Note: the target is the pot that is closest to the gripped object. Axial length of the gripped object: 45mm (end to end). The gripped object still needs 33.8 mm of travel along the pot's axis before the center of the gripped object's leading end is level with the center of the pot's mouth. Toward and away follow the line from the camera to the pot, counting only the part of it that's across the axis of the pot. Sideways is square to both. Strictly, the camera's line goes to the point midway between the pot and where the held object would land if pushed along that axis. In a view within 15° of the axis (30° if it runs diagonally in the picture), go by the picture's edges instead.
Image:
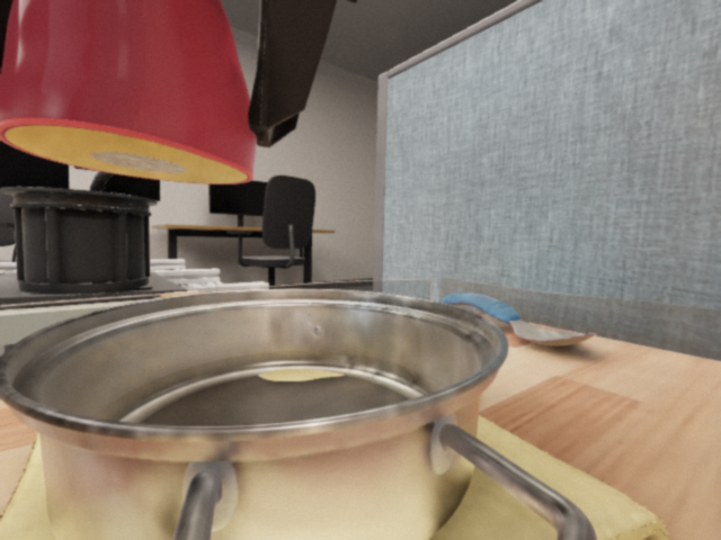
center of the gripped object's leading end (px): (140, 162)
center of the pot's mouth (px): (289, 319)
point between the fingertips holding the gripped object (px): (145, 121)
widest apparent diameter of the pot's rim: 492 px
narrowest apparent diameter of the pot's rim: 133 px
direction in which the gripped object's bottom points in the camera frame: [-0.07, 1.00, 0.06]
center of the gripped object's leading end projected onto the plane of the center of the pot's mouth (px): (145, 333)

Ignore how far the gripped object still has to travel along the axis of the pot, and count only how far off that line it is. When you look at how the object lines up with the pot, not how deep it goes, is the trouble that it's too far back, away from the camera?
No

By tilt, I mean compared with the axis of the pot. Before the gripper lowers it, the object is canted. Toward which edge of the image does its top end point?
Right

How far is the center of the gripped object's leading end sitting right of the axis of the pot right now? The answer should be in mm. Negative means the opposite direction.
-30

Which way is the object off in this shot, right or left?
It's off to the left.

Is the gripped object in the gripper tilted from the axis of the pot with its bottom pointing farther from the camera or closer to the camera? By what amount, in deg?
closer, 0.9°
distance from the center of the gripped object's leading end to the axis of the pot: 30 mm
